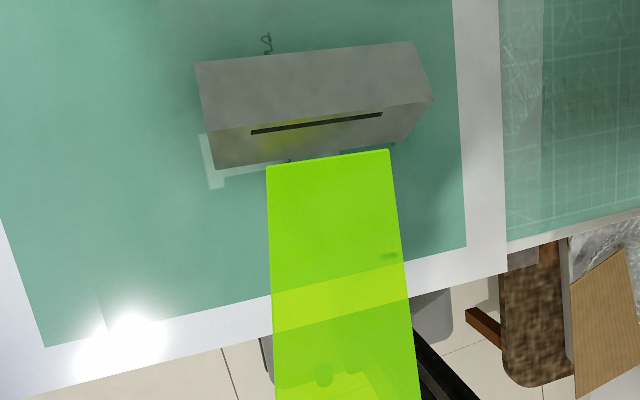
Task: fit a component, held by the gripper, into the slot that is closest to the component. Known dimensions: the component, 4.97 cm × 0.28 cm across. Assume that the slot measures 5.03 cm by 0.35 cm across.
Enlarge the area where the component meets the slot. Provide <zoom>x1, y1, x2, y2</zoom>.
<zoom>130, 20, 510, 400</zoom>
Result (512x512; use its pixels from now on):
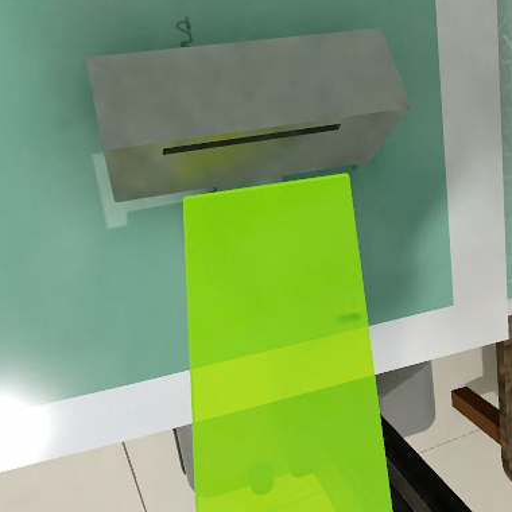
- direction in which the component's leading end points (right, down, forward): [-0.07, -0.96, 0.26]
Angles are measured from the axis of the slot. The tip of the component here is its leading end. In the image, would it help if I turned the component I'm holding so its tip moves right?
No
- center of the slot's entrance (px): (254, 138)
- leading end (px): (264, 186)
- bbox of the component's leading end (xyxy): [183, 172, 347, 199]
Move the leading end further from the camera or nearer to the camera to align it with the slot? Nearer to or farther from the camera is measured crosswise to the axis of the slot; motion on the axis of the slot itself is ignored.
nearer
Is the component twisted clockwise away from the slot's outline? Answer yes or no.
No
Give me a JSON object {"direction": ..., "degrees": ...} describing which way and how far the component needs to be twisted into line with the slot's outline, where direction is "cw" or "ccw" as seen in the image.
{"direction": "cw", "degrees": 21}
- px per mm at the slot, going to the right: 3.7
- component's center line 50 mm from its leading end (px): (278, 359)
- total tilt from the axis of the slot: 10 deg
